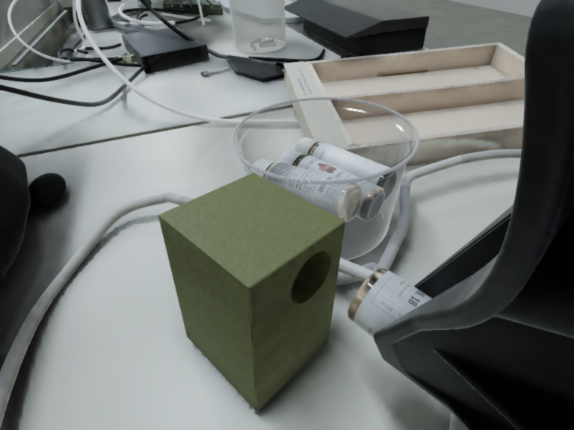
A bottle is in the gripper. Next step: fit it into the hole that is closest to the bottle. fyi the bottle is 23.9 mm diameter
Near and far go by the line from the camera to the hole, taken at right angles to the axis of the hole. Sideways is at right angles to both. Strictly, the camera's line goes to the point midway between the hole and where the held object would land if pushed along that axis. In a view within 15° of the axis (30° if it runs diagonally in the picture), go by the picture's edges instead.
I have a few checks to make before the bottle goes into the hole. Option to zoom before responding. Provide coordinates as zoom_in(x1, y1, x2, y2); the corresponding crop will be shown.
zoom_in(240, 180, 420, 360)
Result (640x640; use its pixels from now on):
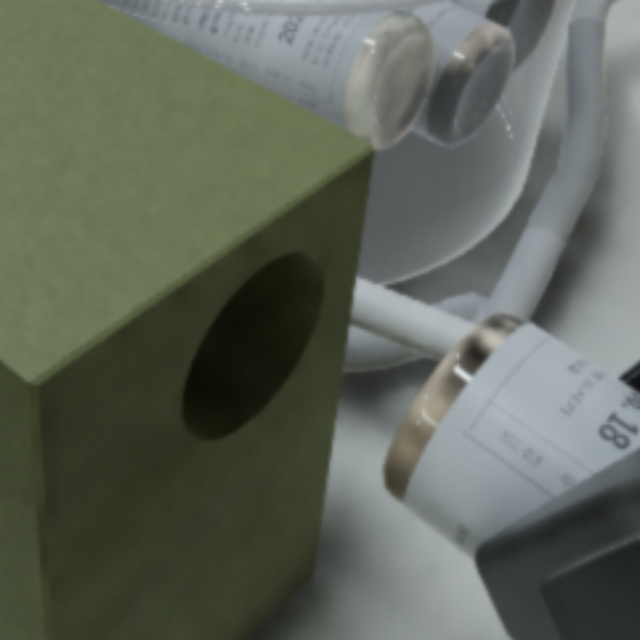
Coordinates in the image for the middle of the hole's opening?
(256, 347)
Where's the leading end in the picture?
(441, 395)
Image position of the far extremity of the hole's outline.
(293, 369)
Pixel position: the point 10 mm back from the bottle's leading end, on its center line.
(521, 452)
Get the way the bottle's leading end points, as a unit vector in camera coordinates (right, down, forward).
[-0.73, -0.49, 0.47]
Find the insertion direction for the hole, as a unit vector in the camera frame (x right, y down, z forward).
[-0.72, -0.42, 0.56]
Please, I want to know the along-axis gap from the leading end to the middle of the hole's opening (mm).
19.9 mm
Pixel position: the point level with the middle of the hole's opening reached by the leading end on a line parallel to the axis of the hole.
(298, 304)
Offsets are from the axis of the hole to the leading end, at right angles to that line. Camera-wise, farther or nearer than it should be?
Farther
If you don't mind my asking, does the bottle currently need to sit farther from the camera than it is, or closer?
closer
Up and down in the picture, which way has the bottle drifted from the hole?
Up
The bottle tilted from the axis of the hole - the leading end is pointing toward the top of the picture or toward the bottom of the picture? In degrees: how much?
up, 3°
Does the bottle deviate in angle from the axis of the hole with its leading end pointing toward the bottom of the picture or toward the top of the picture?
up
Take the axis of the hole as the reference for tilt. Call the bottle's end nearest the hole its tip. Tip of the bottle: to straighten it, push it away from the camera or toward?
Away
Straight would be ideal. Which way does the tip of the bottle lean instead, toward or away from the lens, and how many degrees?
Toward the lens, 6°
